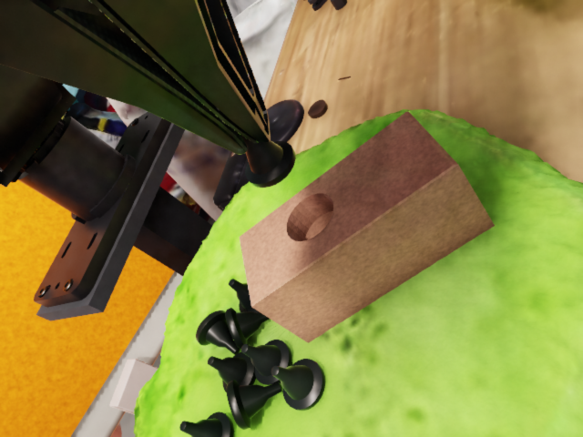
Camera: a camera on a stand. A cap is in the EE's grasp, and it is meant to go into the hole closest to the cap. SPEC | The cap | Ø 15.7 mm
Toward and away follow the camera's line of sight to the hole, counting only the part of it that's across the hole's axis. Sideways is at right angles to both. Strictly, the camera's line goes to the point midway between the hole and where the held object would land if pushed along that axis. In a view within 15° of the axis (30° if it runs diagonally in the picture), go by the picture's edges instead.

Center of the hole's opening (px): (309, 216)
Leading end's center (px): (273, 167)
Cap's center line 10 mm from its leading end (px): (255, 144)
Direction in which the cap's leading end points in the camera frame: [0.47, 0.55, 0.69]
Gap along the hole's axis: 21 mm
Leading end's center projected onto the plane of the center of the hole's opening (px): (313, 207)
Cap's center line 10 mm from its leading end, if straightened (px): (250, 145)
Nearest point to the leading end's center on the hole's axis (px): (268, 177)
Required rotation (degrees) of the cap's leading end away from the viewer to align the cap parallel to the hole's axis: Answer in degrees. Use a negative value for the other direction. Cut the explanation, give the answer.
-7
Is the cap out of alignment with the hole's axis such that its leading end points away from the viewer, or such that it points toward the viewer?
Away
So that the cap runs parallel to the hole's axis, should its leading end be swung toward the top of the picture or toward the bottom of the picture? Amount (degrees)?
Up, 6 degrees
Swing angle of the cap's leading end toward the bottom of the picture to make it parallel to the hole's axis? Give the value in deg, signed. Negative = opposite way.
-6
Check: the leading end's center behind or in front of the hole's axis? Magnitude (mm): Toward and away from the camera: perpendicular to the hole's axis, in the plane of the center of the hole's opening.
Behind, 2 mm
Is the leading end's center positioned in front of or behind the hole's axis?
Behind
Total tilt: 9 degrees
